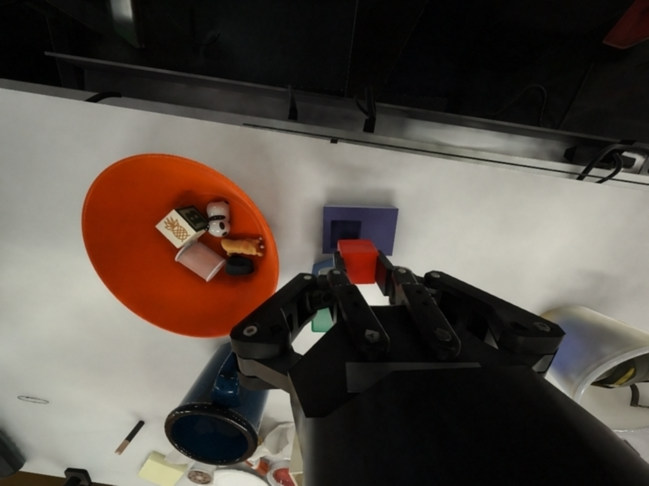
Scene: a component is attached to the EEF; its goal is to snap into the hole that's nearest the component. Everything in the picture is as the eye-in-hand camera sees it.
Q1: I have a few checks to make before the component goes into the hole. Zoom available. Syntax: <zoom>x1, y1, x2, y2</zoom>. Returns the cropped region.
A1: <zoom>310, 180, 410, 280</zoom>
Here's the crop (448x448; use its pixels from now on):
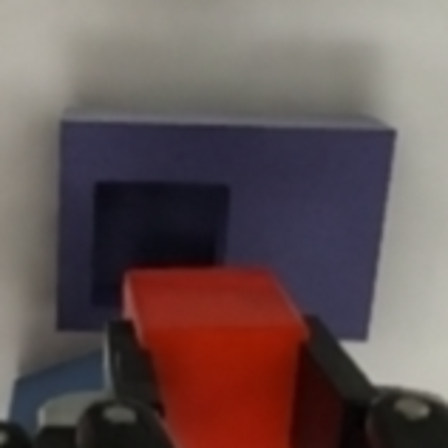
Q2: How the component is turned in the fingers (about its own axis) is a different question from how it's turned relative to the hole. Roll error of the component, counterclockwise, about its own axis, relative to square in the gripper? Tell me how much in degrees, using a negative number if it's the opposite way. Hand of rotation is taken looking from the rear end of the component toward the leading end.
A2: 1
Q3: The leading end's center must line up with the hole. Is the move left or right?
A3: left
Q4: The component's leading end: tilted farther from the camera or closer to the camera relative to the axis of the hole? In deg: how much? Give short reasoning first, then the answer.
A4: If it were straight, the component would be seen about 23° from end-on
It's seen about 27° from end-on
Its rear end leans 27 - 23 = 4° farther from the camera, so its leading end points closer to the camera
Answer: 4° closer
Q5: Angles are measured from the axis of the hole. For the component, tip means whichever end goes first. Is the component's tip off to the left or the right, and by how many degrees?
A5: The left, 3°
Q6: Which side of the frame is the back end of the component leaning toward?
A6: Right
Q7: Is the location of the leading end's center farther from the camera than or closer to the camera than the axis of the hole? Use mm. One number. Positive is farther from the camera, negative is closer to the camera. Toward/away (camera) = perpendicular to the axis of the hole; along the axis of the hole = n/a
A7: 11.5
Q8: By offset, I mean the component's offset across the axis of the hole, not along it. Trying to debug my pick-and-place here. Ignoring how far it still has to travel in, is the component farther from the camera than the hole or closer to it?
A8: Farther
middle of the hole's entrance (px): (158, 246)
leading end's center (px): (193, 332)
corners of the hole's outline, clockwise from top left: (93, 179), (231, 184), (220, 311), (89, 306)
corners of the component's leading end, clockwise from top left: (124, 267), (270, 265), (258, 392), (120, 394)
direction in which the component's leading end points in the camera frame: [-0.03, -0.38, 0.92]
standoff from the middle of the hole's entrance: 27.3 mm
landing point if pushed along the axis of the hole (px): (183, 289)
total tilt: 6°
